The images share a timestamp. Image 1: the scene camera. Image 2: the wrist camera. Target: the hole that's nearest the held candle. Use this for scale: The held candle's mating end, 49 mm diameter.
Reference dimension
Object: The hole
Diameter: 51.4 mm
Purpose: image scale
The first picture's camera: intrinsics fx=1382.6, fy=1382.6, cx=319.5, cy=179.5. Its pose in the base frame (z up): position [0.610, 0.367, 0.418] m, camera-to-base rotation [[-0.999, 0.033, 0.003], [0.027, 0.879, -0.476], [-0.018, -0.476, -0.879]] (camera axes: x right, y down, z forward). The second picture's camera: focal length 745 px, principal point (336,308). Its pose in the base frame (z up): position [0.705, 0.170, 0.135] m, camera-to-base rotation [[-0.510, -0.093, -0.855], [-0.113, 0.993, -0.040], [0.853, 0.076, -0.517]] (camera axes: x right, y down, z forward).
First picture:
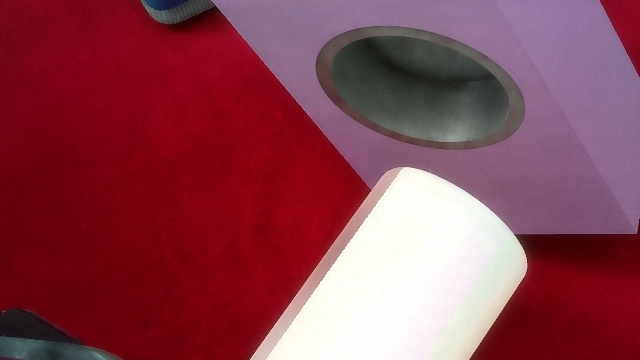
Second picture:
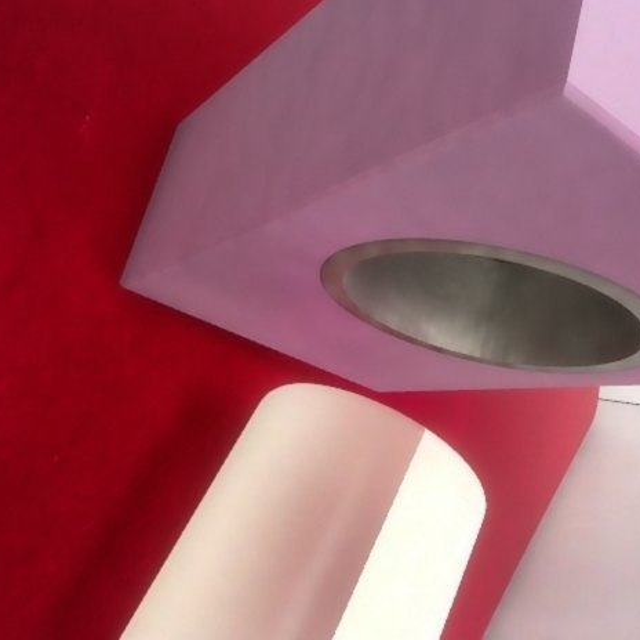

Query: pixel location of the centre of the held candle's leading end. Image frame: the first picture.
(455,221)
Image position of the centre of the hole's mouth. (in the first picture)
(419,91)
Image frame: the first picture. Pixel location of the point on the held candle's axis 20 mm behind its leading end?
(417,276)
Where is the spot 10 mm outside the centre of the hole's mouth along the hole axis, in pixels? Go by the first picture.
(410,121)
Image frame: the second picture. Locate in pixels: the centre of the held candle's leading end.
(371,455)
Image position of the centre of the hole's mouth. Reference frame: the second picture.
(487,317)
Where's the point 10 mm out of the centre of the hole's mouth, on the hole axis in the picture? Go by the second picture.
(475,372)
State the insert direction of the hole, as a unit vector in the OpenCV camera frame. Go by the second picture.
[0.26, -0.92, 0.29]
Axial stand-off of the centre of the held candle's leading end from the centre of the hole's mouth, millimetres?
25 mm
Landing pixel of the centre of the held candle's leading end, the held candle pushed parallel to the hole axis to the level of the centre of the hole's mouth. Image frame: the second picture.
(400,339)
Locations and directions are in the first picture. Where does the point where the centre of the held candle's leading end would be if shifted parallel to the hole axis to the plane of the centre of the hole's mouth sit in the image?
(474,148)
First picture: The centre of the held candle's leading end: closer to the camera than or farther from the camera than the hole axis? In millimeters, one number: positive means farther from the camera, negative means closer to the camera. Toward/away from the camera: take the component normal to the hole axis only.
23
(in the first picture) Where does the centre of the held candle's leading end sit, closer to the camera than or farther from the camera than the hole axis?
Farther
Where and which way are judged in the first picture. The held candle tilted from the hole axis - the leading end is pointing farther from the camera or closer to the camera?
Closer
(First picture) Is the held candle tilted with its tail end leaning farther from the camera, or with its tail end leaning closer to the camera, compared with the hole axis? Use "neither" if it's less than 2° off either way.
Farther
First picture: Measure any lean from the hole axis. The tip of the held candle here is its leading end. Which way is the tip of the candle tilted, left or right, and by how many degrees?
Right, 19 degrees
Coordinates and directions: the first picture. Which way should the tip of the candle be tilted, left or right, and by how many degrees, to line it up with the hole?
Left, 19 degrees
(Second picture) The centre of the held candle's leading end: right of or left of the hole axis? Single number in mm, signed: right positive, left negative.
-15
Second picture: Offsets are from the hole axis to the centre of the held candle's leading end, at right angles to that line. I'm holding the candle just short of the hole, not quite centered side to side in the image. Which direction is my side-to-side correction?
Rightward.
